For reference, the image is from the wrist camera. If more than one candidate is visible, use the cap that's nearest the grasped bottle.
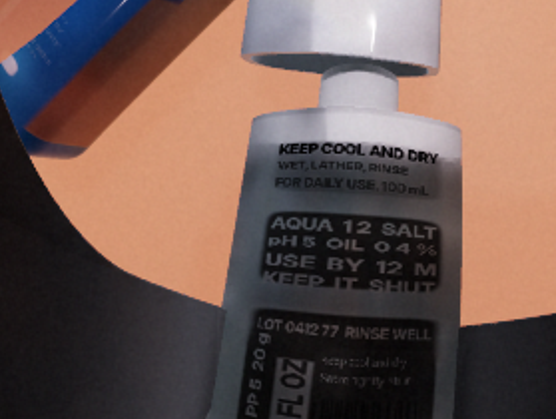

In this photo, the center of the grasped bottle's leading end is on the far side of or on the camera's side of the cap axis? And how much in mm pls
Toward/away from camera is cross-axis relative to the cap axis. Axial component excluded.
Hard to tell from this view: somewhere between 7 mm to the camera's side and 4 mm to the far side. A closer look or another angle would help.
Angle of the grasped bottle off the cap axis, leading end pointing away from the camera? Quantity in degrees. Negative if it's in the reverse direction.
16.8
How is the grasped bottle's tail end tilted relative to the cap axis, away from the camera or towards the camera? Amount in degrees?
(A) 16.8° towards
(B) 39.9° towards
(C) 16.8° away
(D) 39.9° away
A
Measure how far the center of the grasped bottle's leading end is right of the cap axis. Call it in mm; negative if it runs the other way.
5
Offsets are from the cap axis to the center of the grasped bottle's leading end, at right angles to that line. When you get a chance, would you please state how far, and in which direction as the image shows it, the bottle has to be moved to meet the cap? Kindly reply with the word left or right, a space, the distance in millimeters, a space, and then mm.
left 5 mm
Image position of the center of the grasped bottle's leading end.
[360, 81]
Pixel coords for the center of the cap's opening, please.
[338, 65]
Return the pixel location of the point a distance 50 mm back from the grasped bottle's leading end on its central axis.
[341, 304]
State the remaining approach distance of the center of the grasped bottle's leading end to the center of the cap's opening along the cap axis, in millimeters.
3 mm
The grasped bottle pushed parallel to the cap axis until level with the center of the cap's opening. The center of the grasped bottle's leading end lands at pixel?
[361, 68]
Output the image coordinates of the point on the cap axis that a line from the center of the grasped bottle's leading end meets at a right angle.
[337, 78]
